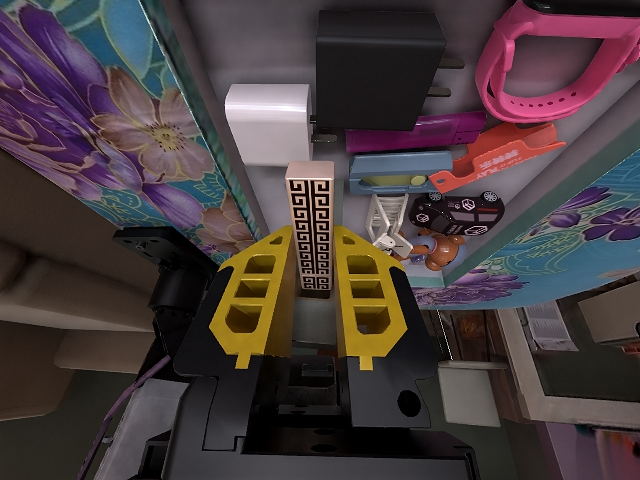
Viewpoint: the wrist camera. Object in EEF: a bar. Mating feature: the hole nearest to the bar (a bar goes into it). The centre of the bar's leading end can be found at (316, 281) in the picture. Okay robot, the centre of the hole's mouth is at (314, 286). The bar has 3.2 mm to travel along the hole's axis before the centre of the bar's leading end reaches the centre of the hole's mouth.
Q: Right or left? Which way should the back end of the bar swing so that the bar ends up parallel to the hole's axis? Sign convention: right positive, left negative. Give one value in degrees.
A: -1

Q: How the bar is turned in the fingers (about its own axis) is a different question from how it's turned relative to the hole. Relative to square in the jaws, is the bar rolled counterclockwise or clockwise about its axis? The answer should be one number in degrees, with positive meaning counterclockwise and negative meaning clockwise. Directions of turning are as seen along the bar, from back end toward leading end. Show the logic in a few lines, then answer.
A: Across its leading end, its midline runs from (302, 281) to (331, 282)
Square in the fingers, that would run from (302, 281) to (331, 281)
So it's rolled about 2° clockwise
Final answer: -2

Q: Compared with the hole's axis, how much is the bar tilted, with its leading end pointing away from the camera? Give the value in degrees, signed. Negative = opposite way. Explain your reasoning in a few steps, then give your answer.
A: If it were straight, the bar would be seen about 19° from end-on
It's seen about 32° from end-on
Its back end leans 32 - 19 = 13° away from the camera, so its leading end points towards the camera
Final answer: -13

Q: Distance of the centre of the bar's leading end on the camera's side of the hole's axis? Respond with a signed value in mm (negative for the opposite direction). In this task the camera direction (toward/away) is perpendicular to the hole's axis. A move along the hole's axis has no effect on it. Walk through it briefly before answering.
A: Leading end at (316, 281), hole at (314, 286)
Gap along the axis ≈ 3.2 mm
Pushed straight in, it lands at (317, 283)
Its miss has a component of 2.3 px away from the camera
Scale that way ≈ 1.52 px/mm
Offset = 2.3 / 1.52 = 1.5 mm
Final answer: -1.5

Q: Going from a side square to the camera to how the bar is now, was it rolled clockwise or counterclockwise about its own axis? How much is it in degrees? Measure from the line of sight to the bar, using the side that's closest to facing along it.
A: Clockwise, 7°
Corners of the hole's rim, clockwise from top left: (299, 273), (331, 275), (329, 299), (295, 296)
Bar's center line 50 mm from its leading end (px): (313, 225)
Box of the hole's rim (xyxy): [295, 273, 331, 299]
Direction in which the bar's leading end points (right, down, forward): [0.02, 0.66, 0.75]
